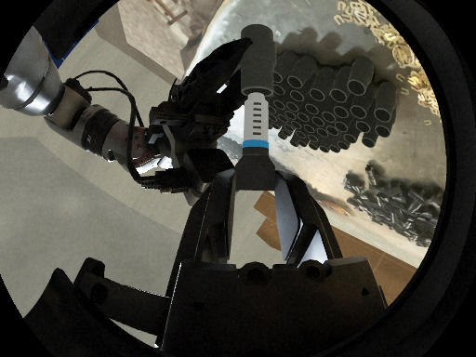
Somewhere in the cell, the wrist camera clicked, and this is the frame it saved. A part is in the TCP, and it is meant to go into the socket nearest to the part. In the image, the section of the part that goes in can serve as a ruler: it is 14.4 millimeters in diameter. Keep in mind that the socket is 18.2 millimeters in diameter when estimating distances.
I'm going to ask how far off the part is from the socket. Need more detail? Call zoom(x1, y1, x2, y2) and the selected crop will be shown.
zoom(190, 50, 330, 190)
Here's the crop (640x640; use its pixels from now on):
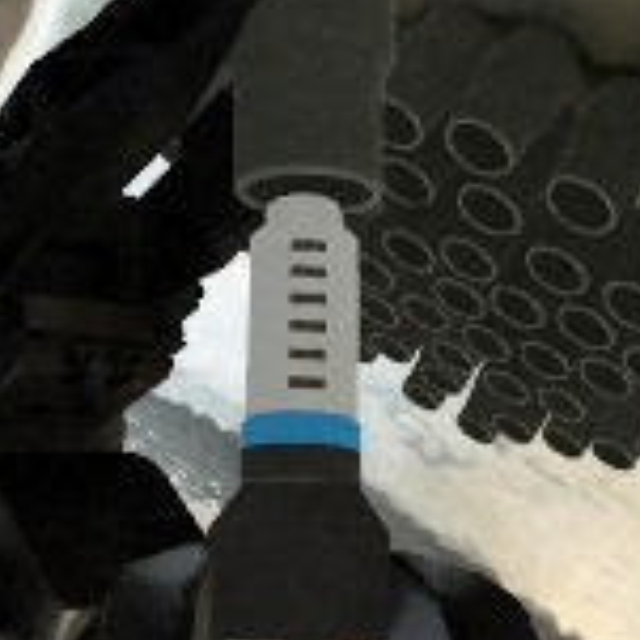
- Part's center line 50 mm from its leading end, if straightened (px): (296, 576)
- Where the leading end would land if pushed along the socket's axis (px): (304, 187)
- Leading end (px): (304, 210)

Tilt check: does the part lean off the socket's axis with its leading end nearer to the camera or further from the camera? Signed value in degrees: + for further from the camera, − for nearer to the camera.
8

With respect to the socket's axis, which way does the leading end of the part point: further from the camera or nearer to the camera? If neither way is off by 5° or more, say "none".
Further
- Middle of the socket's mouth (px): (308, 195)

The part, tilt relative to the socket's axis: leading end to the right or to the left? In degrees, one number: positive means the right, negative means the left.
0
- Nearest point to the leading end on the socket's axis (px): (308, 217)
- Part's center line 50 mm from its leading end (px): (297, 579)

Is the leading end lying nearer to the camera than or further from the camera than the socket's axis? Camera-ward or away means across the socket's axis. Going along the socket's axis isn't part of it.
Nearer
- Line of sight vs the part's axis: 63°
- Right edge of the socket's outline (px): (373, 197)
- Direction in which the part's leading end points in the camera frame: [0.03, -1.00, -0.01]
